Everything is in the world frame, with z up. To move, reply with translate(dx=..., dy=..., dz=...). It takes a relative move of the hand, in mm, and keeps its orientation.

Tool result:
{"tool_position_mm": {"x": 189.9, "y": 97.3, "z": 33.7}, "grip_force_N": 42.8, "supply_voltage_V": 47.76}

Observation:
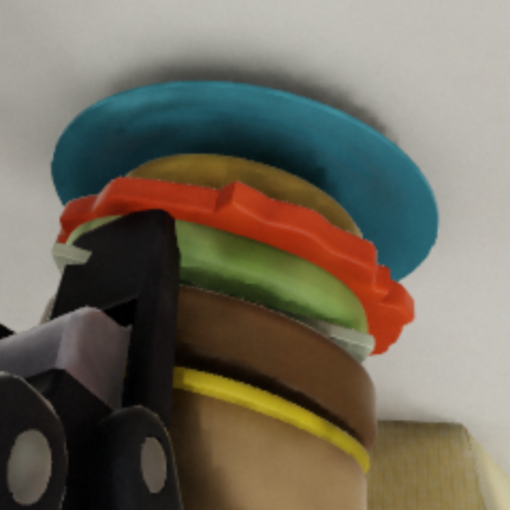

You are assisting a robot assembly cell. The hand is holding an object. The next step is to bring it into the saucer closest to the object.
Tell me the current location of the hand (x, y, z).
{"x": 189.9, "y": 97.3, "z": 33.7}
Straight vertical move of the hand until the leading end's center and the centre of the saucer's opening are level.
translate(dx=0.0, dy=0.0, dz=-3.3)
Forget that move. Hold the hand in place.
translate(dx=0.0, dy=0.0, dz=0.0)
